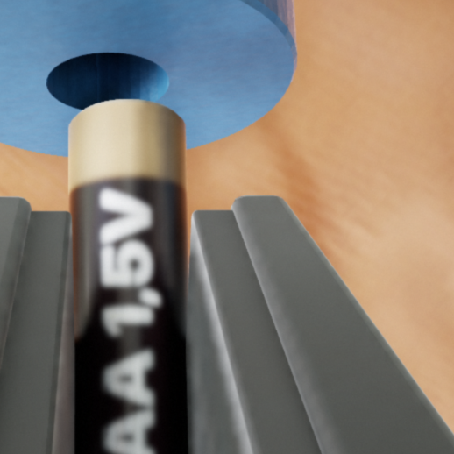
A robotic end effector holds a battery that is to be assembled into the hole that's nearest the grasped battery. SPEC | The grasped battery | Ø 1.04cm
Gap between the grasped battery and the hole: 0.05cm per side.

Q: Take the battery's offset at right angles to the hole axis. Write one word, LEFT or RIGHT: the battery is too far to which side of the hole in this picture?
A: RIGHT
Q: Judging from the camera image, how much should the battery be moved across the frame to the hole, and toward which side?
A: 2 mm toward the left
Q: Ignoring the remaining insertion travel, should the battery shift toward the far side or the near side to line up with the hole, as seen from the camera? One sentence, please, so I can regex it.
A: It should shift toward the far side.
